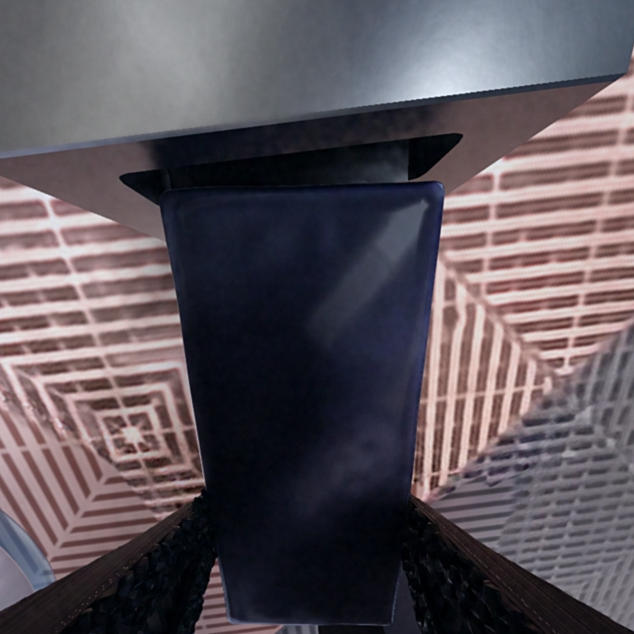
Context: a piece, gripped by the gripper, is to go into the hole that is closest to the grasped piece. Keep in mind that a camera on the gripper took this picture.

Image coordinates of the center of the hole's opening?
(289, 177)
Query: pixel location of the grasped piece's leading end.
(298, 192)
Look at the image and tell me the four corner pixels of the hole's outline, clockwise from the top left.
(109, 175), (471, 130), (420, 179), (164, 209)
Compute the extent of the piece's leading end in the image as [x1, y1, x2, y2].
[155, 171, 446, 209]
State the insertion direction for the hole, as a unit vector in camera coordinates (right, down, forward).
[-0.10, -0.94, -0.32]
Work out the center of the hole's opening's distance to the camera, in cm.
7.5 cm
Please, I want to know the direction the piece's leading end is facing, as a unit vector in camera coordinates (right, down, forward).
[-0.03, -0.96, -0.29]
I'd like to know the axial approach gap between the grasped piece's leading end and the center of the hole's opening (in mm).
2 mm
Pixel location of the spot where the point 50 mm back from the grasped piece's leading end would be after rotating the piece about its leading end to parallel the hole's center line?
(315, 383)
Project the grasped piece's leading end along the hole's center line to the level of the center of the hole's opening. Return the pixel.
(297, 181)
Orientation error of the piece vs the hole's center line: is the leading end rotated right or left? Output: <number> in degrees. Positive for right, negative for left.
4
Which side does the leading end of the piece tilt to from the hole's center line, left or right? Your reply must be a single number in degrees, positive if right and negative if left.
4
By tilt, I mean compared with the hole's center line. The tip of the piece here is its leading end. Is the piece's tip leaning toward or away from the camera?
It's leaning away from the camera.
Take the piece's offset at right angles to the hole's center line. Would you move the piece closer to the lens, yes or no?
Yes
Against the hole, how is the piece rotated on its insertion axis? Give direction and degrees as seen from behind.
Anticlockwise 2°
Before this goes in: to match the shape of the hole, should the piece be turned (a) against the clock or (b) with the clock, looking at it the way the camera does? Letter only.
b
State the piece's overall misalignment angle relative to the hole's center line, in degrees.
5°
